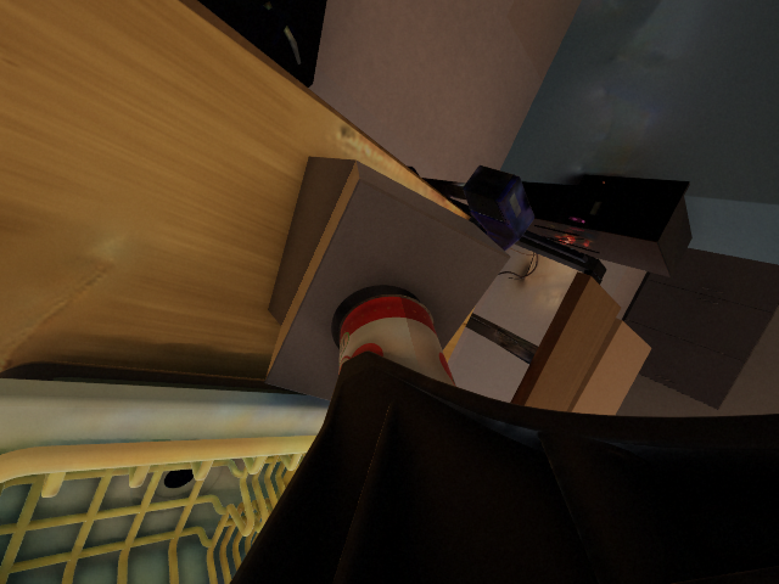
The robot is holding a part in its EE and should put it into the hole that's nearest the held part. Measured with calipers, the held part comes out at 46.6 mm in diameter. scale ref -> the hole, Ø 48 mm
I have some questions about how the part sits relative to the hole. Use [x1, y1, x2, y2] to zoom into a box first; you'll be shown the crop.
[330, 210, 510, 390]
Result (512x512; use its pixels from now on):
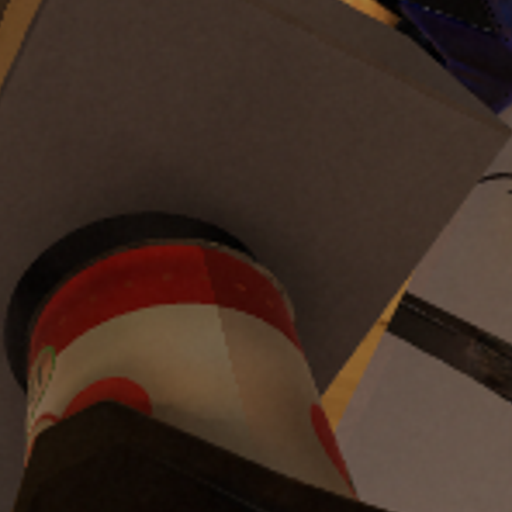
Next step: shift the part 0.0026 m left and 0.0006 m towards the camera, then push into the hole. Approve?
Not yet. Tilt the part's back end 4° towards the camera, pivoting on its leading end. Then make that move, and guide it straight in.
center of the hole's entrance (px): (144, 334)
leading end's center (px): (162, 352)
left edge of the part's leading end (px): (26, 375)
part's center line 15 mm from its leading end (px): (173, 415)
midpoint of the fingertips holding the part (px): (180, 509)
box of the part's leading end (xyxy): [23, 237, 298, 450]
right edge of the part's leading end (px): (298, 329)
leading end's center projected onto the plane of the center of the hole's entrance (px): (159, 334)
